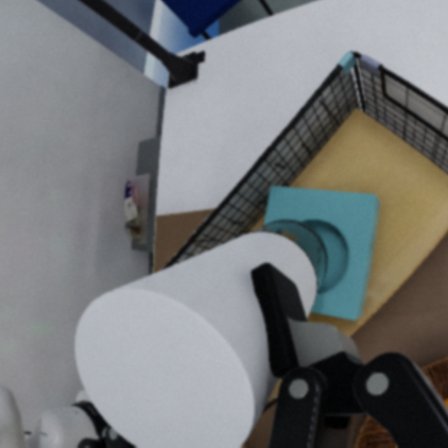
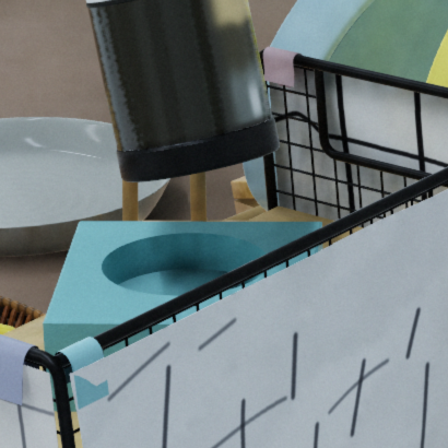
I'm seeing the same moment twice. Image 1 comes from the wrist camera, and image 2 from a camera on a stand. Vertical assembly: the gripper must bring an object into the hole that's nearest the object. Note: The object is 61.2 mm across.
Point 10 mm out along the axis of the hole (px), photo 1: [308, 256]

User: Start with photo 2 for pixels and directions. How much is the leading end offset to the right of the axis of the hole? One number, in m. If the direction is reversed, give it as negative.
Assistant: 0.0075

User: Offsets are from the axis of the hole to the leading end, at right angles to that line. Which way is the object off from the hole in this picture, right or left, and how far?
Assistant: Right, 7.5 mm
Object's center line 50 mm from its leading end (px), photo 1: [270, 276]
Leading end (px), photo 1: [286, 259]
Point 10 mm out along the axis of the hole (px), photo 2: [184, 239]

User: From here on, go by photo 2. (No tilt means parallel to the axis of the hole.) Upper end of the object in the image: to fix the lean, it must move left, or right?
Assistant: right

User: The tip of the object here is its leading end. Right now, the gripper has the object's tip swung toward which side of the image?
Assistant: Right
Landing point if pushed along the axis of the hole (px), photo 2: [204, 258]
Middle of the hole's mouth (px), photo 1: [311, 256]
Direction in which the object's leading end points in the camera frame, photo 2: [0.21, 0.97, 0.11]
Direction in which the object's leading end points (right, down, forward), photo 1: [0.36, 0.05, 0.93]

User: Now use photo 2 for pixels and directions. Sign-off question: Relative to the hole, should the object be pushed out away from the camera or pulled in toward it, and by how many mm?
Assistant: In toward the camera, 4.8 mm

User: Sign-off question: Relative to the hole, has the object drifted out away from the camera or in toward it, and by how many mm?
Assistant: Out away from the camera, 4.8 mm
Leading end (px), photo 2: [201, 164]

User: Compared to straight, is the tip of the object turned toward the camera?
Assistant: Yes

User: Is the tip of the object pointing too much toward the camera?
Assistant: Yes
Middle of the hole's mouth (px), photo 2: [185, 263]
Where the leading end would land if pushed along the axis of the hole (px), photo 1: [302, 262]
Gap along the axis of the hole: 0.0382 m

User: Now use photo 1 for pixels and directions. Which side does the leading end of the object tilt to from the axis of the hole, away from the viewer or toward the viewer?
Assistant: Away

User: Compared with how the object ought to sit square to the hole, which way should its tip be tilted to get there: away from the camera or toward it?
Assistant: Toward it
